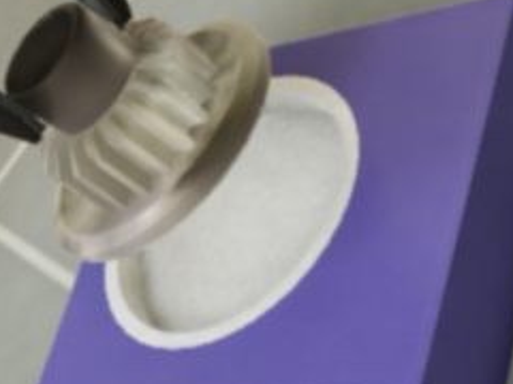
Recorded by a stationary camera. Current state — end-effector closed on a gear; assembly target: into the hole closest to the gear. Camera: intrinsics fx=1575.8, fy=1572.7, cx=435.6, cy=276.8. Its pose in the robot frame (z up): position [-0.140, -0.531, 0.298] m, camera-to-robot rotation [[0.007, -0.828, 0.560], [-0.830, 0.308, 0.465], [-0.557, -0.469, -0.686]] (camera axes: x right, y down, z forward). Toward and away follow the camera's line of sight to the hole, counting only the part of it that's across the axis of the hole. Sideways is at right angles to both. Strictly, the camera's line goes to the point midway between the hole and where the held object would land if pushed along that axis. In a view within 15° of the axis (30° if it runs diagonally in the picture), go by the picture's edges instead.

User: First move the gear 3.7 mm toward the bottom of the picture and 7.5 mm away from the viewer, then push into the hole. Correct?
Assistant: Not yet. That move goes the wrong way. Swing the gear's tail end 8.1° toward the viewer, pivoting on its leading end. Move the gear 3.7 mm toward the bottom of the picture and 7.5 mm toward the viewer. Then push it straight in.
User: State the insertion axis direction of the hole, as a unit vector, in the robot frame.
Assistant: [0.00, 0.00, -1.00]
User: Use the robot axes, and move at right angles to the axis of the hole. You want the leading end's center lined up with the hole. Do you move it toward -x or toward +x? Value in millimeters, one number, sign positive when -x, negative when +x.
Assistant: 8.0
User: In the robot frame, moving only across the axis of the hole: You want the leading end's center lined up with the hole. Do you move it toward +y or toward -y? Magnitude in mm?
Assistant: -y, 2.4 mm
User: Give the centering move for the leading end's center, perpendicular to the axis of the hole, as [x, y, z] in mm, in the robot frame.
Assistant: [-8.0, -2.4, 0.0]
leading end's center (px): [168, 146]
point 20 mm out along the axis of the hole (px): [179, 171]
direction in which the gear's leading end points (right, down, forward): [0.63, 0.52, 0.58]
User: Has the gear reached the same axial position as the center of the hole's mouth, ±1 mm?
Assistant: no
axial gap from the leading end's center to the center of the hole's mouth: 22.9 mm
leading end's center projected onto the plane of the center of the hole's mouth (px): [222, 188]
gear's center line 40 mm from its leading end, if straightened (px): [65, 65]
